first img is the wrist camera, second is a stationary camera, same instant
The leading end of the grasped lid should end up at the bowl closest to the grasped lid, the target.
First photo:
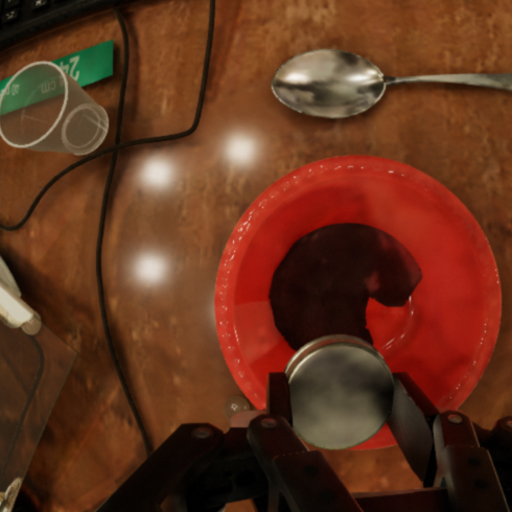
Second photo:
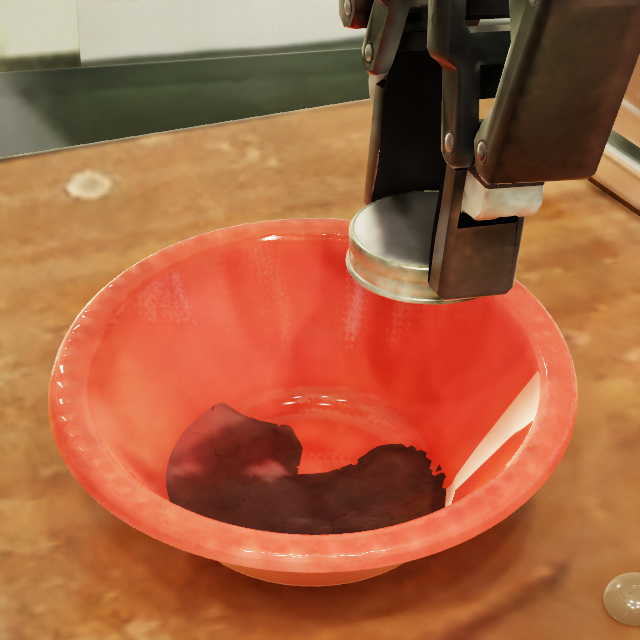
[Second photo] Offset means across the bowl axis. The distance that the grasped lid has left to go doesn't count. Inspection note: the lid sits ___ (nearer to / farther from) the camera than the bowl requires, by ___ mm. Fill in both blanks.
Nearer to, 1 mm

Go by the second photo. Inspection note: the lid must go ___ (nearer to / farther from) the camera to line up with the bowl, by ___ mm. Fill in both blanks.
Farther from, 1 mm

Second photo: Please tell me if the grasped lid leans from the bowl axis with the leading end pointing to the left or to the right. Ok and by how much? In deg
1.8° right

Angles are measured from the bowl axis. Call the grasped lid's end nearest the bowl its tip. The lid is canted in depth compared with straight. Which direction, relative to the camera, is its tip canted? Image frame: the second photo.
Toward the camera
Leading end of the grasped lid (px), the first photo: (335, 389)
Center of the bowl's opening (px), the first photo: (364, 308)
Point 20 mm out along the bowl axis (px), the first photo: (367, 313)
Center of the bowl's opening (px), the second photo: (311, 369)
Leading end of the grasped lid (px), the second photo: (430, 262)
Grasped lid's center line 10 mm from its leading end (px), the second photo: (431, 229)
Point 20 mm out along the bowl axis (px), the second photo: (312, 314)
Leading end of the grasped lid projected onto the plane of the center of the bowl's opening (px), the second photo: (423, 377)
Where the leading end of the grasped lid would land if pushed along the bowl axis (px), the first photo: (334, 365)
